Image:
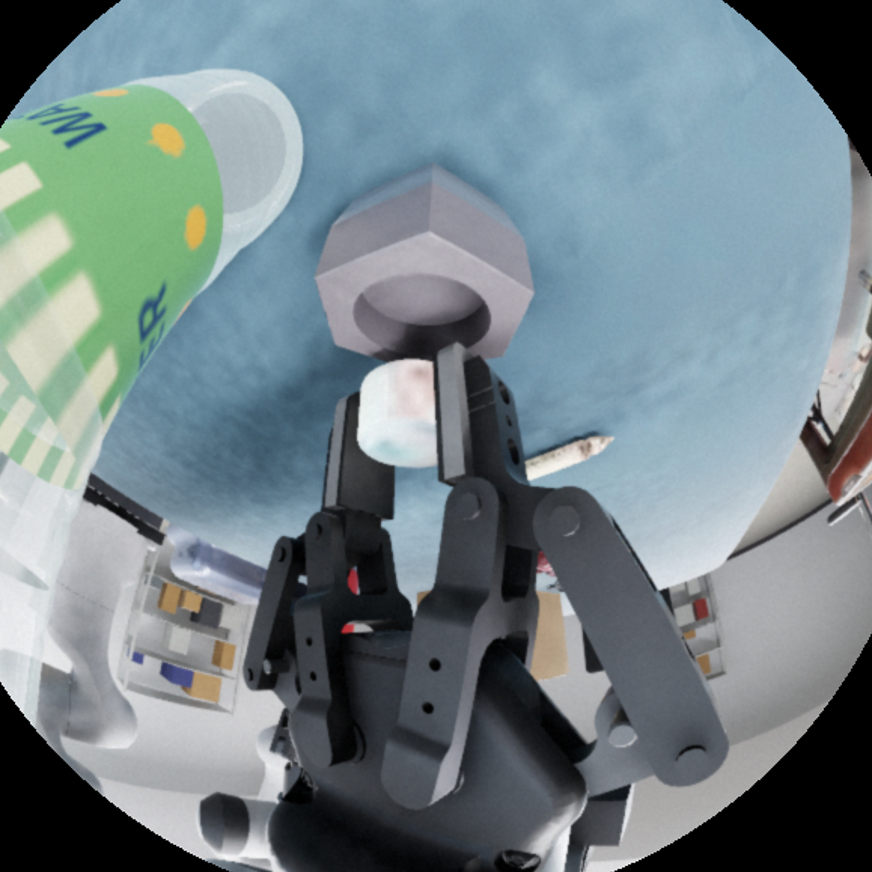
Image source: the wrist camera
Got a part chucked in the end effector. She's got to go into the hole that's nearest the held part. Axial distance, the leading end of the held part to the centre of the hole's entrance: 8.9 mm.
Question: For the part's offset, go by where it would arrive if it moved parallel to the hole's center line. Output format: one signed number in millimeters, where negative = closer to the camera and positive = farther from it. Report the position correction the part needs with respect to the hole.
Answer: -23.9

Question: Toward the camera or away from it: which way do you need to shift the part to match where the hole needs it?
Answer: Toward

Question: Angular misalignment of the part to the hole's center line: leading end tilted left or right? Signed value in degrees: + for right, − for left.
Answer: -2

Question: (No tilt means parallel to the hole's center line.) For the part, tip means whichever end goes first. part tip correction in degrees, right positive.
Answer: 2

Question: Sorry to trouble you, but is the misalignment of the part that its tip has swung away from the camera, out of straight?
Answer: Yes

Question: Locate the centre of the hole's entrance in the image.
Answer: [421, 321]

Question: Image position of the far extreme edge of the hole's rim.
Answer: [419, 355]

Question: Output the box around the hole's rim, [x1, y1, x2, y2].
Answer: [353, 273, 491, 356]

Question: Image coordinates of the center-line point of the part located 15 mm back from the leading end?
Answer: [412, 433]

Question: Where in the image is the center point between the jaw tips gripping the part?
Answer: [411, 403]

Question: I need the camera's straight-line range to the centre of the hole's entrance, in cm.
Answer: 9.1 cm
